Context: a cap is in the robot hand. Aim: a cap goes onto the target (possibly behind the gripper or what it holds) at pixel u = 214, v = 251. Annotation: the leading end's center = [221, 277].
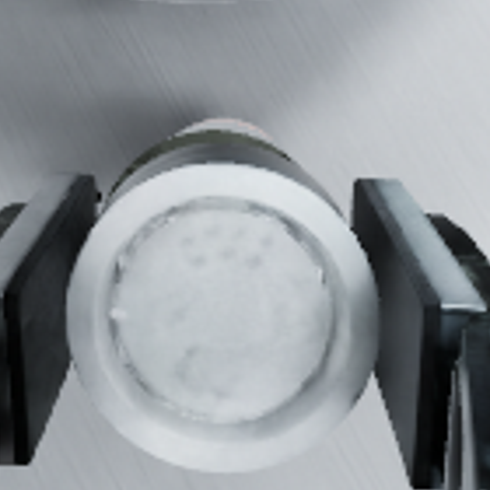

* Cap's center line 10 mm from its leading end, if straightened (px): [218, 298]
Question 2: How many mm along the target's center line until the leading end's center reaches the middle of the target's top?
Can't tell exactly when looking along the axis: roughly 4 to 17 mm. A look from the side would help.
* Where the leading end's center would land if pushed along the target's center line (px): [223, 257]
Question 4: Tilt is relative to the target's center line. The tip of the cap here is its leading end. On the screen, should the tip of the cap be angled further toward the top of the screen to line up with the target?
No
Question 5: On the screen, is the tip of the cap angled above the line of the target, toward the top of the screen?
Yes
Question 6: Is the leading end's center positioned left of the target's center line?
No
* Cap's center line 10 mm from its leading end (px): [220, 311]
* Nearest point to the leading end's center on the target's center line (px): [210, 271]
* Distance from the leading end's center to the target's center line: 2 mm
